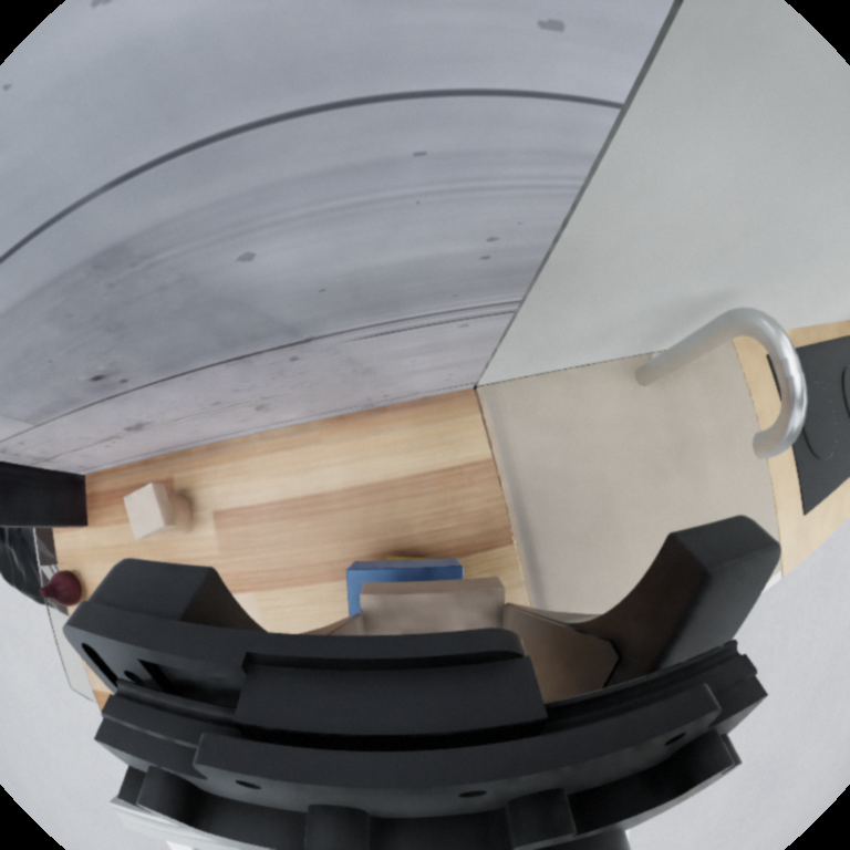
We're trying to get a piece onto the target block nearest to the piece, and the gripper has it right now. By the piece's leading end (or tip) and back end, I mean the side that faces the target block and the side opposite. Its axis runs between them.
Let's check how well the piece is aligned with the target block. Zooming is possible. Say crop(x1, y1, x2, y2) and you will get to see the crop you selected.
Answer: crop(360, 430, 670, 740)
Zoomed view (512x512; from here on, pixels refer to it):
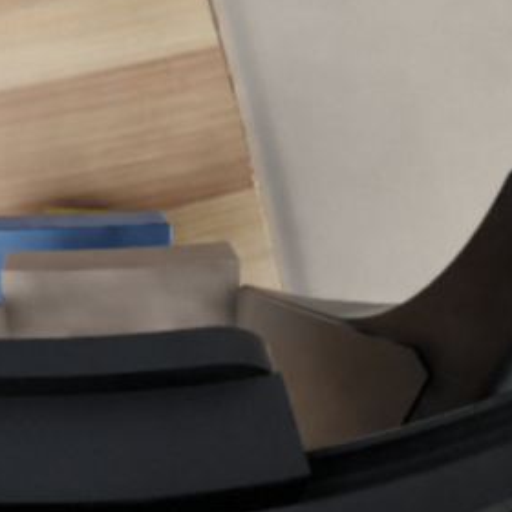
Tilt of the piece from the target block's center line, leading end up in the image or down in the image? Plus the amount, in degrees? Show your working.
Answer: Leading end at (119, 295)
10 mm back along its center line: (122, 311)
If it were straight, that would be at (122, 306)
The difference has a component of 5.5 px down in the image
At about 3.63 px/mm, that's 5.5 / 3.63 = 1.5 mm
Its back end leans asin(1.5 / 10) = 9° that way, so its leading end points up in the image
=> 9° up
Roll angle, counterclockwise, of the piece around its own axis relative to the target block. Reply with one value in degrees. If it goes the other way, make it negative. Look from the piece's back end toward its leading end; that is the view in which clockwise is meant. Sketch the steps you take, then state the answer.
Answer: Across its leading end, its midline runs from (9, 297) to (229, 287)
Matched to the target block, that would run from (9, 297) to (229, 287)
So it's rolled about 0°
=> 0
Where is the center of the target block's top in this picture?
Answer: (75, 272)
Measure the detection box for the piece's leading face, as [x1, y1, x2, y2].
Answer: [5, 240, 230, 341]
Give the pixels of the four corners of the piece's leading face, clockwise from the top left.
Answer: (5, 250), (230, 240), (227, 331), (12, 341)
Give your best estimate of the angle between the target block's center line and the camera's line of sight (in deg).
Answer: 14
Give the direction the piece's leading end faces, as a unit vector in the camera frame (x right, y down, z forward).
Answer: [-0.04, 0.04, 1.00]
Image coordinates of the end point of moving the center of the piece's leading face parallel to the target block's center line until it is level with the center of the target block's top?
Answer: (116, 276)
